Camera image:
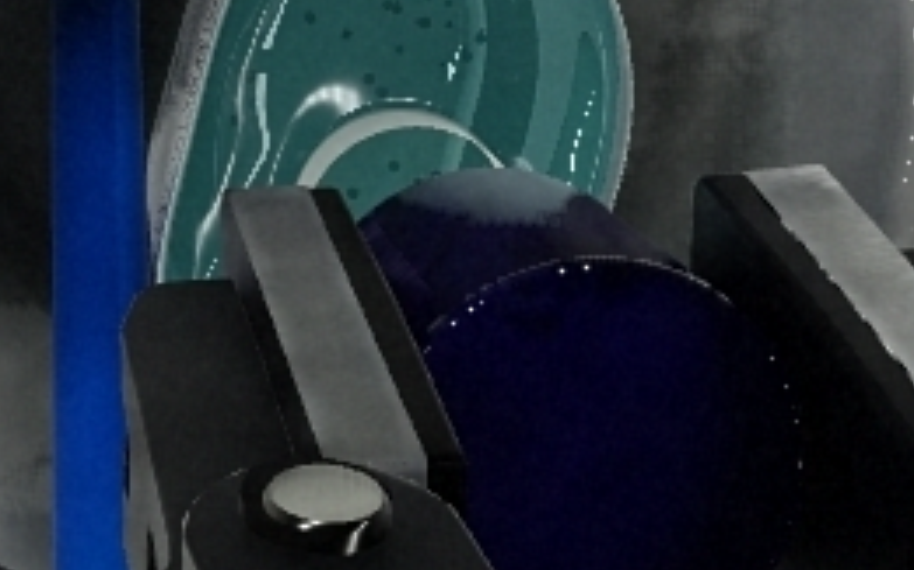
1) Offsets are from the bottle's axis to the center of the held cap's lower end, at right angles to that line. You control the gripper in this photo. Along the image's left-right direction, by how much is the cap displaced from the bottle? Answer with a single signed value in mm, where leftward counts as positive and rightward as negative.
-3.2 mm
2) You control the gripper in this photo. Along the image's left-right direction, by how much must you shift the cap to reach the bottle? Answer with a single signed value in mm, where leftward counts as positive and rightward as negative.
+3.2 mm
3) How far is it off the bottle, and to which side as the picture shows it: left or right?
3.2 mm to the right
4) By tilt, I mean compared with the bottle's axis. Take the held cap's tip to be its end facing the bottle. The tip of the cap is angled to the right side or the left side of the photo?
It is angled to the left side.
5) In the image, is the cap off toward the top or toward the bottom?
Bottom
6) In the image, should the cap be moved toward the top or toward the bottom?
Top
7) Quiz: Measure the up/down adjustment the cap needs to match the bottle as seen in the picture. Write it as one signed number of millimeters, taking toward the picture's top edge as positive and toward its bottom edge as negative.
+4.5 mm
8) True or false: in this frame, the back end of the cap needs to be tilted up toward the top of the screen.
True
